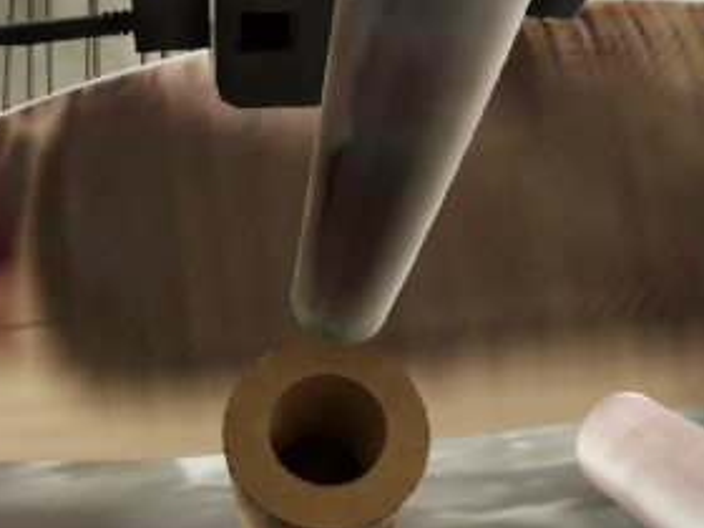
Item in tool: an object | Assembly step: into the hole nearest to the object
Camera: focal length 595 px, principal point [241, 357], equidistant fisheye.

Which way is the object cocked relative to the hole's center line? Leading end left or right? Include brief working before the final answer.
Leading end at [337, 307]
30 mm back along its center line: [392, 131]
If it were straight, that would be at [360, 140]
The difference has a component of 30.7 px right
At about 10.02 px/mm, that's 30.7 / 10.02 = 3.1 mm
Its rear end leans asin(3.1 / 30) = 6° that way, so its leading end points left
Final answer: Left

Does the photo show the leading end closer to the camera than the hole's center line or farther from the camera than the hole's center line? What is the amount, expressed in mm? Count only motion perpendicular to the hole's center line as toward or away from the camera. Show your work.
Leading end at [337, 307], hole at [328, 428]
Gap along the axis ≈ 9.8 mm
Pushed straight in, it lands at [331, 343]
Its miss has a component of 83.8 px farther from the camera
Scale that way ≈ 6.11 px/mm
Offset = 83.8 / 6.11 = 13.7 mm
Final answer: Farther, 13.7 mm

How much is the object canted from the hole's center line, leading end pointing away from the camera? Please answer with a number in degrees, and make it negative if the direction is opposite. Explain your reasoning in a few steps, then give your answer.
Leading end at [337, 307]
30 mm back along its center line: [392, 131]
If it were straight, that would be at [360, 140]
The difference has a component of 15.7 px farther from the camera
At about 6.19 px/mm, that's 15.7 / 6.19 = 2.5 mm
Its rear end leans asin(2.5 / 30) = 5° that way, so its leading end points closer to the camera
Final answer: -5

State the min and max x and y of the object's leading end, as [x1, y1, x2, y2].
[290, 271, 383, 348]

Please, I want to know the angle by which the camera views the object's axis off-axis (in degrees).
39°

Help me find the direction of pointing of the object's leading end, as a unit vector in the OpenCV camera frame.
[-0.07, 0.53, 0.84]

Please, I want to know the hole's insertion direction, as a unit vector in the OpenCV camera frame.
[0.05, 0.48, 0.87]

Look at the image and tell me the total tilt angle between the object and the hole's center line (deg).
8°
